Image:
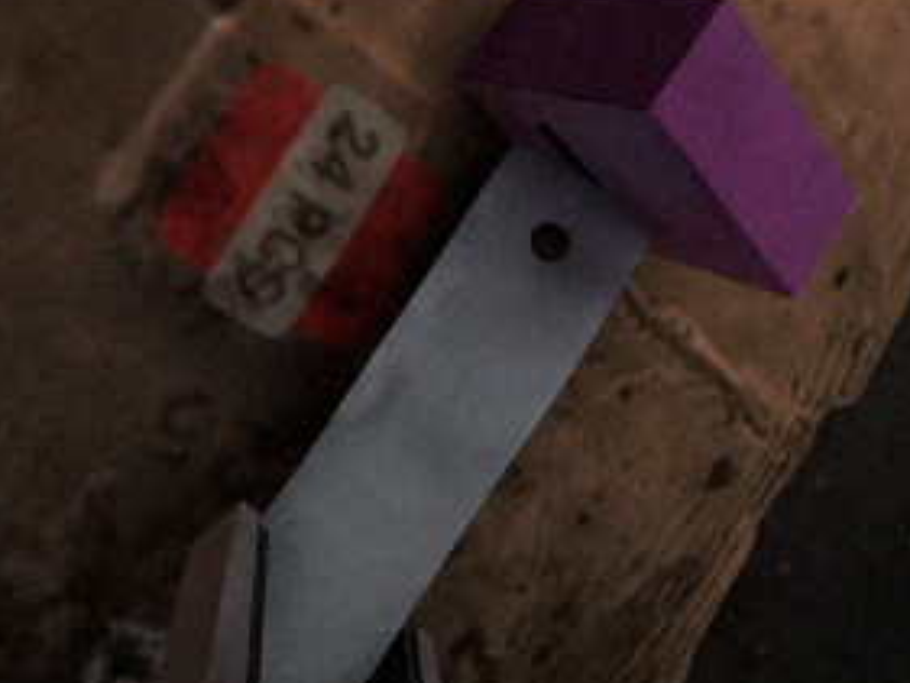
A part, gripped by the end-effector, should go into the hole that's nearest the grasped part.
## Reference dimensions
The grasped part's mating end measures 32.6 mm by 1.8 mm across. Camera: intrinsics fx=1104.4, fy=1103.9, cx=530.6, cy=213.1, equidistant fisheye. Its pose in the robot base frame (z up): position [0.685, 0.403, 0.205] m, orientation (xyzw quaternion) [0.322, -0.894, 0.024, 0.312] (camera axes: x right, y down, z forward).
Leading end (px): x=591, y=182
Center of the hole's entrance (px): x=591, y=180
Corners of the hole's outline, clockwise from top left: x=532, y=121, x=548, y=125, x=645, y=235, x=629, y=230
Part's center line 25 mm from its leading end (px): x=523, y=286
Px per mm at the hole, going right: 5.1
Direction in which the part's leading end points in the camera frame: [0.53, -0.78, 0.33]
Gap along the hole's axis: 1.0 mm
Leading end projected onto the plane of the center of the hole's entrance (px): x=594, y=178
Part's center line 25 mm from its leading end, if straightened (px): x=519, y=287

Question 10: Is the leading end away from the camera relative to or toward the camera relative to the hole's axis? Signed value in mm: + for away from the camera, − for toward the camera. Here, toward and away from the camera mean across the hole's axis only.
-2.4

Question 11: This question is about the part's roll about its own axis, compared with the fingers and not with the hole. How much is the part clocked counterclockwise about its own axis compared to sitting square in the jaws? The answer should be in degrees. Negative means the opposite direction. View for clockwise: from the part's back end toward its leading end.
19

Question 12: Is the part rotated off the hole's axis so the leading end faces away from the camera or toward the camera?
Away

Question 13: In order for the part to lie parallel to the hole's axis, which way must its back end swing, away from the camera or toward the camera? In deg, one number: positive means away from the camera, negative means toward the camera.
5

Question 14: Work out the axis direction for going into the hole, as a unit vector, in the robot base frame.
[0.00, -1.00, 0.00]

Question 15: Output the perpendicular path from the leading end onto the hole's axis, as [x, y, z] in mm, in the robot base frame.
[-1.1, 0.0, -2.1]

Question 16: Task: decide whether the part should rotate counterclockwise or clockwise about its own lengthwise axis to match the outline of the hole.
Clockwise

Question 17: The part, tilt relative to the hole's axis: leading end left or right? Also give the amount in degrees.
1 degree left
